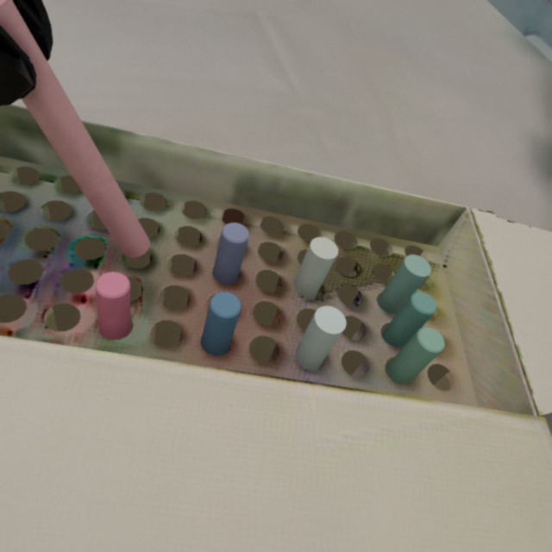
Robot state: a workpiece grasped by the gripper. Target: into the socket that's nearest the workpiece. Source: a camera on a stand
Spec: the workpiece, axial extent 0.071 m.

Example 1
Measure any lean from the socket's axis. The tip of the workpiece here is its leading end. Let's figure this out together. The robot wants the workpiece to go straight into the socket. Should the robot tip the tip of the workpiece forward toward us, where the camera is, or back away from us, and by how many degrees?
Forward toward us, 3 degrees.
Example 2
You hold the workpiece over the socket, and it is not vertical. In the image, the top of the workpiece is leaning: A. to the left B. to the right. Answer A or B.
A
